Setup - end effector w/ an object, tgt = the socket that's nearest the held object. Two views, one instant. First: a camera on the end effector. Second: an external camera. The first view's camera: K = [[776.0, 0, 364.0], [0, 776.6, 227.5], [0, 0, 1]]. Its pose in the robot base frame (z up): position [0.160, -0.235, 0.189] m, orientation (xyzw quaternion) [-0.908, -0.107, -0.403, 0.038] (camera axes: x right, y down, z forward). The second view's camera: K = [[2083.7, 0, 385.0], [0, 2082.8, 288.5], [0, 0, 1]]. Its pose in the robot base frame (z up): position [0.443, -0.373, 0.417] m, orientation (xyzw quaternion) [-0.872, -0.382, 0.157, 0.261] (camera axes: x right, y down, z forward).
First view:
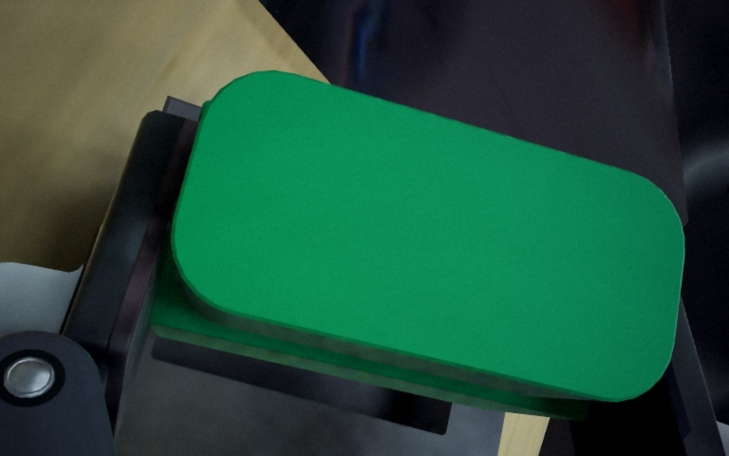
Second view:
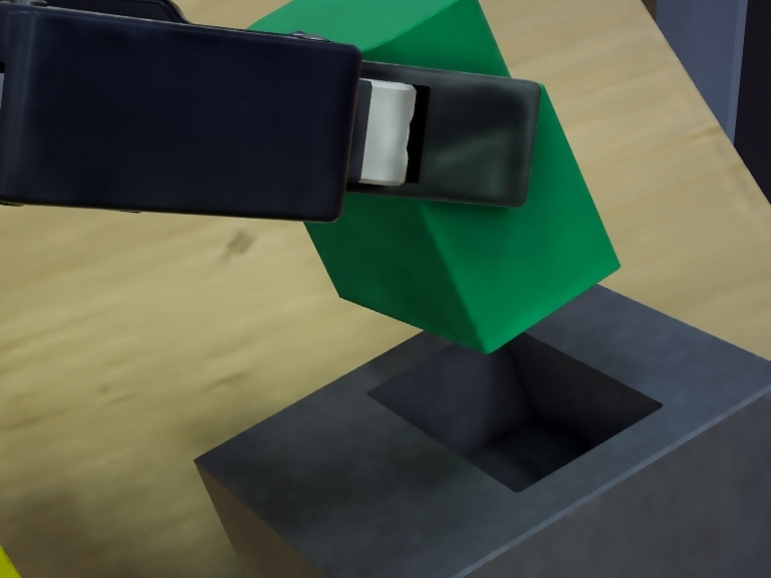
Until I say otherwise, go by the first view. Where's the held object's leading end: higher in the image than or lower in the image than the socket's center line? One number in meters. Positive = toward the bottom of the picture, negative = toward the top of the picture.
-0.003

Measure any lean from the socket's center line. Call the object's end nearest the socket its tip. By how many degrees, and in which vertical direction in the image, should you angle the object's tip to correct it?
2° down

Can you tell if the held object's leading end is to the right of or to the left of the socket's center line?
Left

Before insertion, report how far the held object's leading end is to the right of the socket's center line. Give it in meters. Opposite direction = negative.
-0.002

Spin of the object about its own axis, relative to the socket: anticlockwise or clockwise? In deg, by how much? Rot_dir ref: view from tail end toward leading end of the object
2 deg anticlockwise

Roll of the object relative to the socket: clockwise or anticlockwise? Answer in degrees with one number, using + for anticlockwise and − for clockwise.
2

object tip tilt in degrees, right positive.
4

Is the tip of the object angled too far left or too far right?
Too far right
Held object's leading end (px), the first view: (346, 290)
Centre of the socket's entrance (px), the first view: (323, 321)
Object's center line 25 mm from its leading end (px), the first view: (378, 274)
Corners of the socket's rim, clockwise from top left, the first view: (198, 203), (475, 290), (445, 436), (149, 357)
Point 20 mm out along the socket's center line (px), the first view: (349, 311)
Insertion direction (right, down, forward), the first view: [-0.29, 0.21, 0.93]
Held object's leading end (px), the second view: (472, 282)
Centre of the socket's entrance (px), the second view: (506, 398)
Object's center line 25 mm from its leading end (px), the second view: (421, 170)
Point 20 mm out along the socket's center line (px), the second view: (473, 311)
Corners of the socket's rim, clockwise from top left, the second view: (364, 393), (497, 318), (665, 405), (517, 493)
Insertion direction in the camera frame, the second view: [0.33, 0.86, 0.39]
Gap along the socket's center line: 0.024 m
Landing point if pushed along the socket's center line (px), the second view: (511, 388)
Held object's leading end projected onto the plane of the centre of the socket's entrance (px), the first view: (316, 305)
